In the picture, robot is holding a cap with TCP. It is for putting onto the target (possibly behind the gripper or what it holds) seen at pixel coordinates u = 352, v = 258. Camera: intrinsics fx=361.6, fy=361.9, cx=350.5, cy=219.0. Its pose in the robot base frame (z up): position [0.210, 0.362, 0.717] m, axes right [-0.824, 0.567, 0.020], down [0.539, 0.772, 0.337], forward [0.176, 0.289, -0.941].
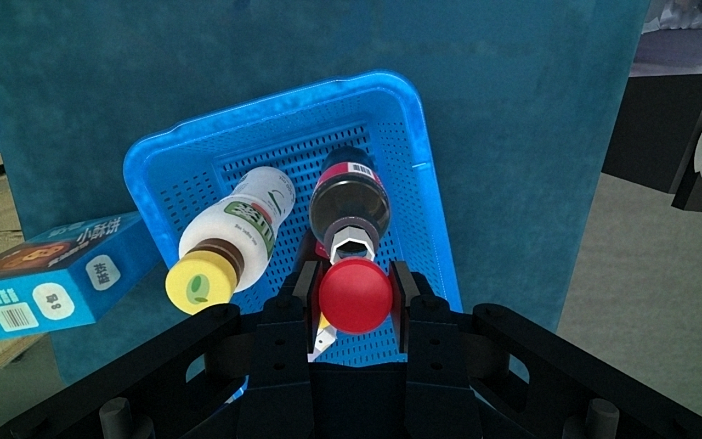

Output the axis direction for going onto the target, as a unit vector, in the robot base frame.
[0.00, 0.00, -1.00]
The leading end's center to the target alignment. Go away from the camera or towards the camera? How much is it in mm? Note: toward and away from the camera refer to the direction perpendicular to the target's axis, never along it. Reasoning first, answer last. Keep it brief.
Leading end at [355, 289], target at [352, 258]
Gap along the axis ≈ 38.0 mm
Pushed straight on, it lands at [353, 253]
Its miss has a component of 4.5 px towards the camera
Scale that way ≈ 1.64 px/mm
Offset = 4.5 / 1.64 = 2.7 mm
Final answer: 2.7 mm away
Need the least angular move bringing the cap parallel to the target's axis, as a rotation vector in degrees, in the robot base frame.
[-19, 11, 0]
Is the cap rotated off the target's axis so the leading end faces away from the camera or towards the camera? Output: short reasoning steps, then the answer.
If it were straight, the cap would be seen about 31° from end-on
It's seen about 9° from end-on
Its tail end leans 31 - 9 = 22° towards the camera, so its leading end points away from the camera
Final answer: Away
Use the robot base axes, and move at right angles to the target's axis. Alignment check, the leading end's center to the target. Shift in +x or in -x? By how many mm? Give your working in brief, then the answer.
Move right ≈ -0.5 mm, along [-0.85, 0.52, 0.00]
Move away from the camera ≈ 2.7 mm, along [0.52, 0.85, 0.00]
x: -0.5 × -0.85 + 2.7 × 0.52 = 1.8 mm
Final answer: 1.8 mm +x
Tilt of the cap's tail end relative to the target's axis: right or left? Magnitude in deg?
0°
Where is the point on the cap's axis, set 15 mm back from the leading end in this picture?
[355, 295]
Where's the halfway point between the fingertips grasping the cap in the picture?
[355, 287]
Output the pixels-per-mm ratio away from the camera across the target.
1.6
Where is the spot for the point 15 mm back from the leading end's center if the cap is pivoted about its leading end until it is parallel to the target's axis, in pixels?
[356, 308]
